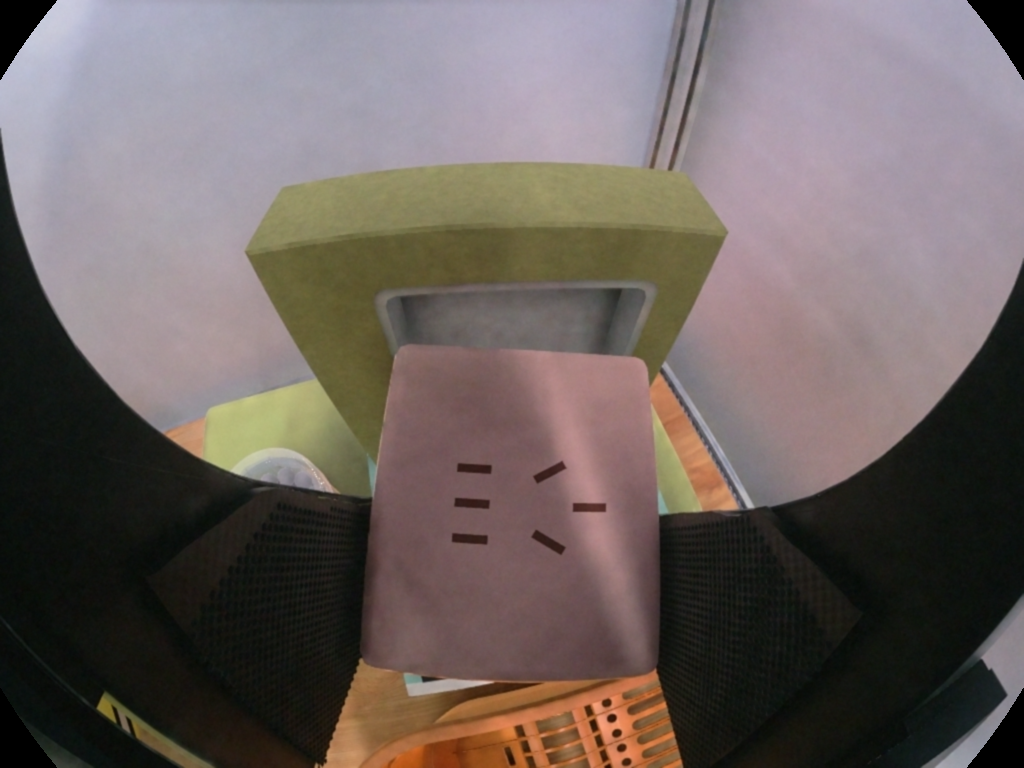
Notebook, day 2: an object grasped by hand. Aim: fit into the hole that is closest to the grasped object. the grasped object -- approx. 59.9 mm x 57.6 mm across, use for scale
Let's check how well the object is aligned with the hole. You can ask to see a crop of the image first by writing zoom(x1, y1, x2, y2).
zoom(190, 168, 790, 768)
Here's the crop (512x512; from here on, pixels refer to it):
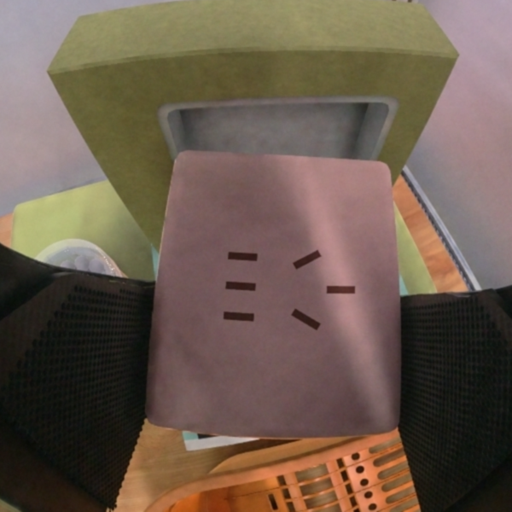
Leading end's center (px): (279, 193)
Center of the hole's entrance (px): (277, 169)
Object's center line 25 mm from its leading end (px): (276, 266)
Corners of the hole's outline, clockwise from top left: (164, 110), (392, 102), (350, 207), (198, 215)
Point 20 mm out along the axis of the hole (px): (283, 221)
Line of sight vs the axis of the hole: 55°
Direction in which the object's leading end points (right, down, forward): [0.04, -0.90, 0.43]
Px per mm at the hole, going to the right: 2.9
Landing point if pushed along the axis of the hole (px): (277, 175)

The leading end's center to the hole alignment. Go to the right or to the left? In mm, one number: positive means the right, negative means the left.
0

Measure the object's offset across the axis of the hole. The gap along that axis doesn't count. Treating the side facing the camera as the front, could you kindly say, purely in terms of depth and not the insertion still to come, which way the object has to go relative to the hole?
Toward the front

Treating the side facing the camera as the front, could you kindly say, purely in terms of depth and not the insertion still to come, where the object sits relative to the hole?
Behind it

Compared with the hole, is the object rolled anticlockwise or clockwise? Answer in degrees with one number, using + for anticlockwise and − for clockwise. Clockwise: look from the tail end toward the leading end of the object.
-1

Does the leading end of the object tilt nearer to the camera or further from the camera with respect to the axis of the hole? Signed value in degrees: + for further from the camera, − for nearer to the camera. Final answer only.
-7

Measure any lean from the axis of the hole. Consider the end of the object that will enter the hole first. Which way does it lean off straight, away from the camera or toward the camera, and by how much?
Toward the camera, 7°

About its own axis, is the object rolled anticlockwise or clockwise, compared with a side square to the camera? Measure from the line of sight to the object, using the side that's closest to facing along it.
Clockwise

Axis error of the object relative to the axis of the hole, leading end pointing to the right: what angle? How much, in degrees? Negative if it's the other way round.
7

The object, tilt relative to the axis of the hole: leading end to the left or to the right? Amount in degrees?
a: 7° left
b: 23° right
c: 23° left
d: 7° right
d
